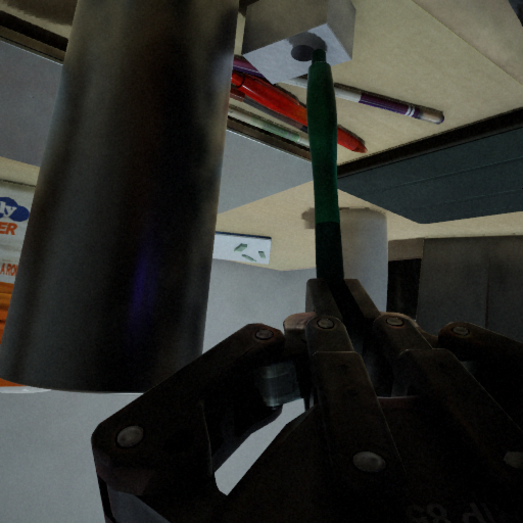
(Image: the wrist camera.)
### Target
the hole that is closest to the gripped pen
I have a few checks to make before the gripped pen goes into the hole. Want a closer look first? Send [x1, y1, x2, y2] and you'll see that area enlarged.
[250, 10, 370, 130]
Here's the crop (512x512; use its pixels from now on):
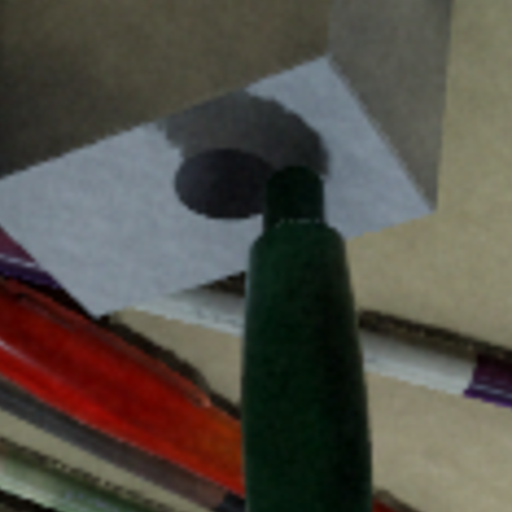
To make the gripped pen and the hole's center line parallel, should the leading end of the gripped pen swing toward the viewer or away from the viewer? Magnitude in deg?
5° toward
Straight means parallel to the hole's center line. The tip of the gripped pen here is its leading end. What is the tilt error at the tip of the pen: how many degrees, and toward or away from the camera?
5° away from the camera
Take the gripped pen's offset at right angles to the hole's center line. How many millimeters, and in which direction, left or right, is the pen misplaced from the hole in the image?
7.4 mm, right
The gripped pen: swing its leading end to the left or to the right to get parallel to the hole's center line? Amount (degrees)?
7° right
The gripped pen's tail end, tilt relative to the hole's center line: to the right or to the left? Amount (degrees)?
7° right
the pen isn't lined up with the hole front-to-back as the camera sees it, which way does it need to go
back, away from the camera
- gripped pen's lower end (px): [292, 181]
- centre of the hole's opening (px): [227, 185]
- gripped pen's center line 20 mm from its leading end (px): [300, 335]
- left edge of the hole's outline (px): [172, 182]
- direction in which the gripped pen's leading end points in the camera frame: [-0.01, -0.97, 0.24]
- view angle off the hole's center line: 54°
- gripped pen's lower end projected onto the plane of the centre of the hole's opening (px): [293, 171]
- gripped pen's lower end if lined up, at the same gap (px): [226, 195]
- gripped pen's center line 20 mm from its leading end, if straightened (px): [277, 344]
